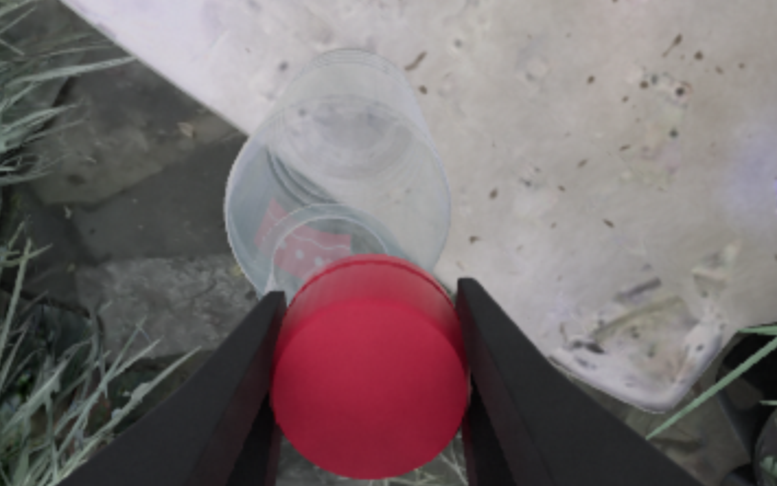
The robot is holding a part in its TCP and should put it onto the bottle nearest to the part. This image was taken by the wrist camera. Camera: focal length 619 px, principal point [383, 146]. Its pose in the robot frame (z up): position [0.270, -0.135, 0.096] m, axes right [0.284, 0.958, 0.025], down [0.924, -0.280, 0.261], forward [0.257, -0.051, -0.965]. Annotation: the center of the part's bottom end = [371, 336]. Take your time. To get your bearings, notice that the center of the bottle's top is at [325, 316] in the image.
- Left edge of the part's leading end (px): [282, 331]
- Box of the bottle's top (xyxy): [260, 255, 391, 372]
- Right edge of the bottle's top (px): [391, 319]
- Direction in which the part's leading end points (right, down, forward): [0.00, -0.20, 0.98]
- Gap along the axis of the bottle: 7.0 mm
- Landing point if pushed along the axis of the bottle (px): [371, 316]
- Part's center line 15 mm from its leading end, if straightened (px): [372, 390]
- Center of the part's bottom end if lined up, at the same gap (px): [323, 336]

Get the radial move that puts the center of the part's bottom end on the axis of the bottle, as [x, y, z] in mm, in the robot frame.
[-2.6, -8.2, 0.0]

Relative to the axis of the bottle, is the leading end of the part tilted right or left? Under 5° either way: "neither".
neither

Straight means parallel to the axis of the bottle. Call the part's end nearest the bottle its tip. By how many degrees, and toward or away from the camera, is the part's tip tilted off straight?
4 degrees, away from the camera.

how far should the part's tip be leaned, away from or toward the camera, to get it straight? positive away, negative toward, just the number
-4°

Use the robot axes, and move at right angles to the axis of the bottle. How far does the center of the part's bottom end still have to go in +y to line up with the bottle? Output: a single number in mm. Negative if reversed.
-8.2

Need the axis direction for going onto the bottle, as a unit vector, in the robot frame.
[0.00, 0.00, -1.00]

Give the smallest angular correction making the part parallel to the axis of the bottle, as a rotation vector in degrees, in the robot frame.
[0, 4, 0]

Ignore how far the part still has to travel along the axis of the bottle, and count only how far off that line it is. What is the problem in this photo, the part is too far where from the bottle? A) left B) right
B

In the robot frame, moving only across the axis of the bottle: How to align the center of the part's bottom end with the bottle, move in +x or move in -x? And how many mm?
-x, 2.6 mm
